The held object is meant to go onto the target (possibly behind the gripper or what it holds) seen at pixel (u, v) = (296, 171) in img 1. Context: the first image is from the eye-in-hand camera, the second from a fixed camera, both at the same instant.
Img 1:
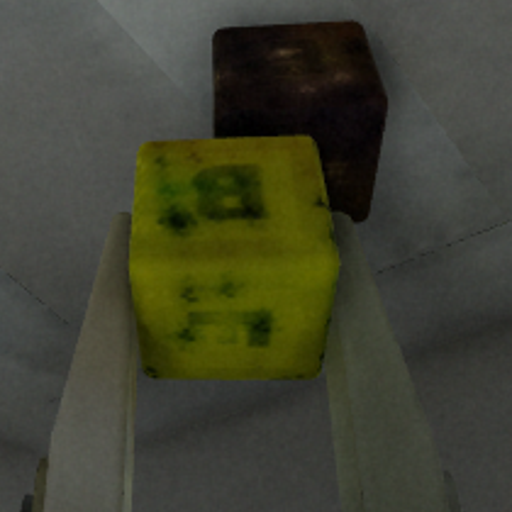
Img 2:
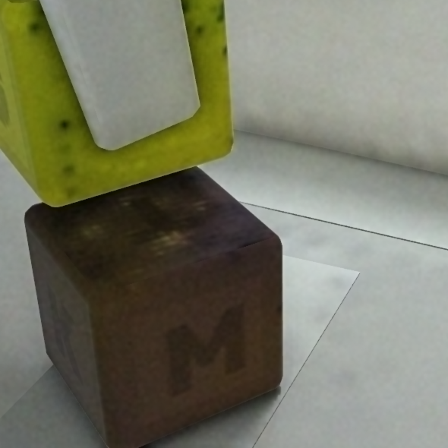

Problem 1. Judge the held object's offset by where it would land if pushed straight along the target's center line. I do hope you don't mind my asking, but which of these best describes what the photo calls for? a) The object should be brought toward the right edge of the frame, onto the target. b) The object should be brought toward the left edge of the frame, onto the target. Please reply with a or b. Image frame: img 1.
a
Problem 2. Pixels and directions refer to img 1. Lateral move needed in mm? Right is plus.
16.3 mm
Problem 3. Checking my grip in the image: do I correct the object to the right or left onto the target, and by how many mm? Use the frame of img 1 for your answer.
Right, 16.3 mm
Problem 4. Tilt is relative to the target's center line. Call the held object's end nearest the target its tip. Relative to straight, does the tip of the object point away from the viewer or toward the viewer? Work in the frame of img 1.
toward
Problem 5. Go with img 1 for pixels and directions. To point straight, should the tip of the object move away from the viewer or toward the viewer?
away
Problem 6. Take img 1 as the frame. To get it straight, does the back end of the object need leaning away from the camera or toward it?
Toward the camera
